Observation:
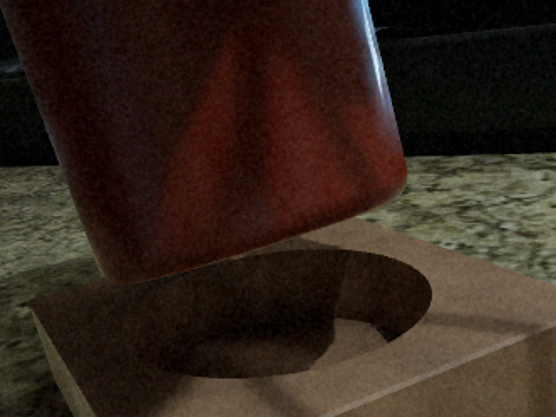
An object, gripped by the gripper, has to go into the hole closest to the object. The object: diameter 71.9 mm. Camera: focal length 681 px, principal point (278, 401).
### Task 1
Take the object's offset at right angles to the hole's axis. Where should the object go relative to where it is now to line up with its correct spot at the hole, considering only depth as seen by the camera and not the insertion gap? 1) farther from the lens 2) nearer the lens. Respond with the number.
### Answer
2
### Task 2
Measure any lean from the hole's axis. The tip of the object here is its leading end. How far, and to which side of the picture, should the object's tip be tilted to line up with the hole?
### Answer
9° to the left
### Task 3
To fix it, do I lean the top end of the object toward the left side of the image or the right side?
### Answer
Right side
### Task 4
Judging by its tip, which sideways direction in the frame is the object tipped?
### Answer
Right
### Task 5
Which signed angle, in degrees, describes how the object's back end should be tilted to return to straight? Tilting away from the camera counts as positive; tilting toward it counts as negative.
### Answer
-14°
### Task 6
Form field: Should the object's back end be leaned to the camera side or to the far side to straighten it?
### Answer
The back end should be leaned 14° to the camera side.
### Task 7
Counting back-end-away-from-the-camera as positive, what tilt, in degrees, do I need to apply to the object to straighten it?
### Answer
-14 degrees
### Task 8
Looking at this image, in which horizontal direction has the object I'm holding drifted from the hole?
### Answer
To the left.
